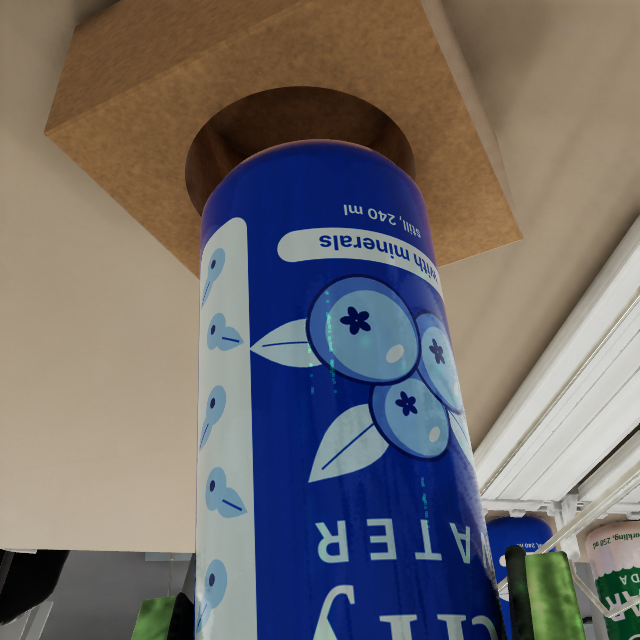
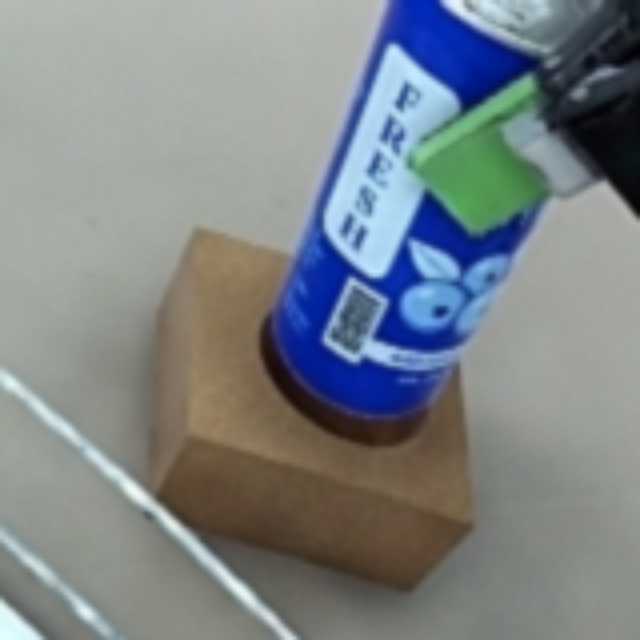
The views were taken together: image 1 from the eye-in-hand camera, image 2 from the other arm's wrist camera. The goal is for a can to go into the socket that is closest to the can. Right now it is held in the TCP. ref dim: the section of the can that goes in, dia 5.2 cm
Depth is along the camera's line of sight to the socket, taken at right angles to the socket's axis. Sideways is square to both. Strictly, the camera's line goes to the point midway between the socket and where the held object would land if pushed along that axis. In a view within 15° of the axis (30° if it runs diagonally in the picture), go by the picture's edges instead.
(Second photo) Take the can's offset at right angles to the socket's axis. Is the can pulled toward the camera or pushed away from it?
pulled
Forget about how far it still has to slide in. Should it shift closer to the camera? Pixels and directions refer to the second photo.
No
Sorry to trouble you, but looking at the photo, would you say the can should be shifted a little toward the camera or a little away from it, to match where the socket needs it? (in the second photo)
away
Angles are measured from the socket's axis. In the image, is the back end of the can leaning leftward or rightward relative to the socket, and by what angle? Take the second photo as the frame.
Leftward, 5°
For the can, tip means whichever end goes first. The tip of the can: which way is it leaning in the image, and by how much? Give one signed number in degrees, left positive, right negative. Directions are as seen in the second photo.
-5°
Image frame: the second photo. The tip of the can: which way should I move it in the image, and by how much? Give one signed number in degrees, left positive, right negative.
5°
